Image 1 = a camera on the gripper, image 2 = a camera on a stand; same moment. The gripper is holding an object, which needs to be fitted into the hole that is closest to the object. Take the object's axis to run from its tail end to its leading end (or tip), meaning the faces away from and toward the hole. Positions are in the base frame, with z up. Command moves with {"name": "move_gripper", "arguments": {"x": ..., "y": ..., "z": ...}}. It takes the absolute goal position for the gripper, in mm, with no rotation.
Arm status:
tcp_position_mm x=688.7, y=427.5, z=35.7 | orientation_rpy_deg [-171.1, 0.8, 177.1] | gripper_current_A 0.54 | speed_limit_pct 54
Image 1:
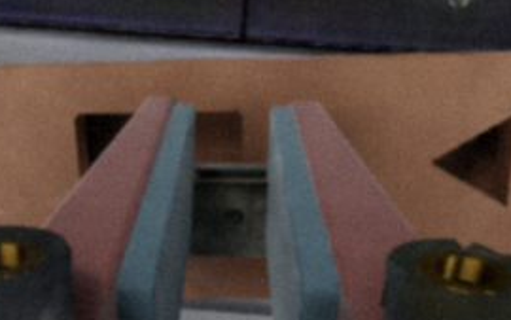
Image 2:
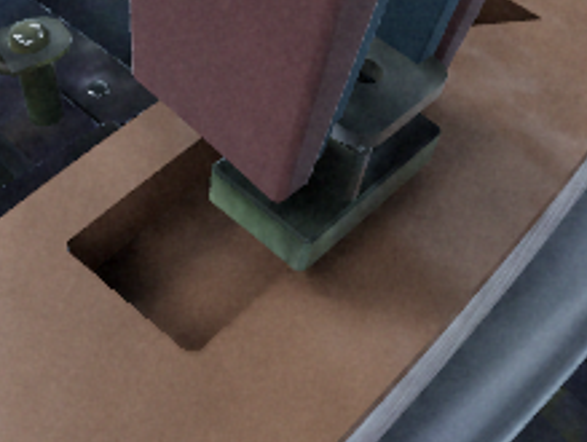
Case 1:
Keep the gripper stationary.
{"name": "move_gripper", "arguments": {"x": 688.7, "y": 427.5, "z": 35.7}}
